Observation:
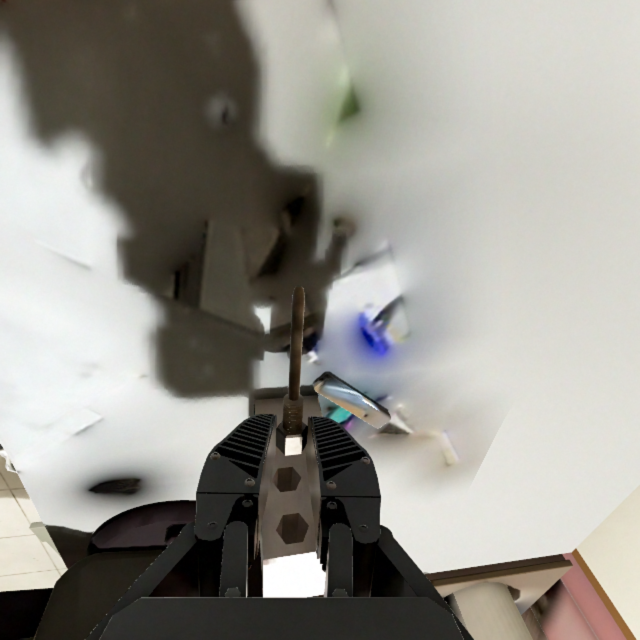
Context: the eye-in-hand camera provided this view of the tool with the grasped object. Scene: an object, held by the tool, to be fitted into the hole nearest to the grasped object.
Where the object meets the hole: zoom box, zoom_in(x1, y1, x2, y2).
zoom_in(160, 300, 400, 540)
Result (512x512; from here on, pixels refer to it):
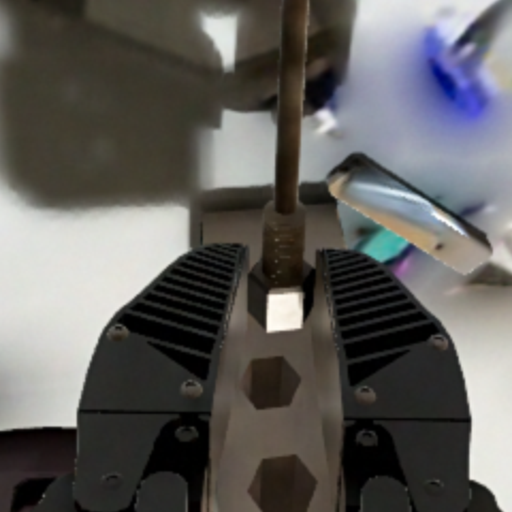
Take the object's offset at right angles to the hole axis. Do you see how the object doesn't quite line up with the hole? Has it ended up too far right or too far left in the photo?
It's ended up too far right.
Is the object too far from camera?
No
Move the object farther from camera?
Yes
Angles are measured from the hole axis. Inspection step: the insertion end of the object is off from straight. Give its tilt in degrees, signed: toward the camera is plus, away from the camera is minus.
9°
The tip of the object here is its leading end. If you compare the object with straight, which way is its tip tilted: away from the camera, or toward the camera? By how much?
Toward the camera, 9 degrees
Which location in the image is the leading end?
[280, 311]
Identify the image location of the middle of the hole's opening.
[270, 382]
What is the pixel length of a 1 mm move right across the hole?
3.7
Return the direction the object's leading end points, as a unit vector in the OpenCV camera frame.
[-0.07, 0.90, 0.44]
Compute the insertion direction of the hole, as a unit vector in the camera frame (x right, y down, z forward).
[-0.08, 0.82, 0.57]
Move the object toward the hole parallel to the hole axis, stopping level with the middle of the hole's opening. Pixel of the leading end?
[275, 393]
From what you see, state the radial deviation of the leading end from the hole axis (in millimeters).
4 mm
